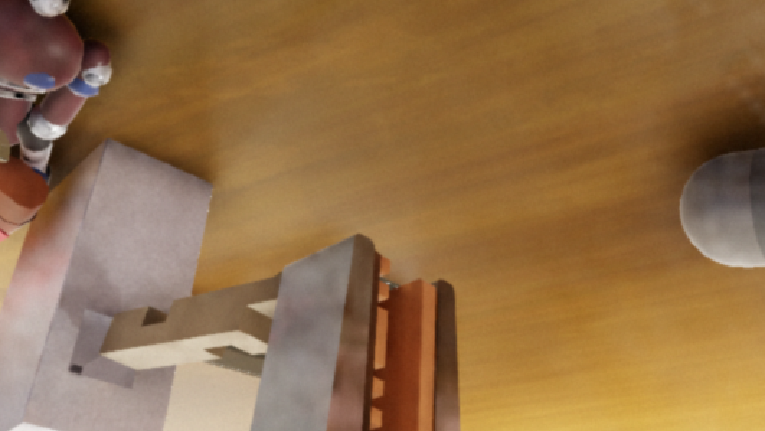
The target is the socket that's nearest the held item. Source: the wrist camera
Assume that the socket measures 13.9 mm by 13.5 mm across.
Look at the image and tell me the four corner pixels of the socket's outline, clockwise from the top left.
[85, 308], [145, 328], [131, 389], [67, 371]
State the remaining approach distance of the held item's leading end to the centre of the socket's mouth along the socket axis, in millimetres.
2.1 mm
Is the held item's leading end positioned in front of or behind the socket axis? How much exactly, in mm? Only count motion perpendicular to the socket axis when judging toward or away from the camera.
Behind, 2.9 mm
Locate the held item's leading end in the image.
[125, 341]
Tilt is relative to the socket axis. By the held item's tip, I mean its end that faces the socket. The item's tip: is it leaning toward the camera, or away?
away
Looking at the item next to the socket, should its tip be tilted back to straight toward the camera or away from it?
Its tip should be tilted back toward the camera.
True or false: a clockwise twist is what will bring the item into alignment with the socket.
False
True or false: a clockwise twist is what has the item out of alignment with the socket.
True
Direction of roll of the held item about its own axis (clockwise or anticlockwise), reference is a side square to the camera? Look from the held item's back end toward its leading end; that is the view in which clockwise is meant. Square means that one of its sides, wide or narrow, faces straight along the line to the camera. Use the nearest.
Clockwise
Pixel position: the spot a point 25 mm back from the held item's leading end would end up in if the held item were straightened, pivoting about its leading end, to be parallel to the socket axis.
[185, 305]
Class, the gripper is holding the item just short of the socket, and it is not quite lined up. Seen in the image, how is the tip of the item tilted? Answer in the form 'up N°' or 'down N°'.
up 10°
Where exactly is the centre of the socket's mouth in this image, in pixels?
[108, 348]
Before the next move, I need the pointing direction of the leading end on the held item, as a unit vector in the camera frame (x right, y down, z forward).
[-0.71, 0.24, 0.66]
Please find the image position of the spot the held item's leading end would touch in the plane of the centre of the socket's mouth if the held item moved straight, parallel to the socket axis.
[121, 344]
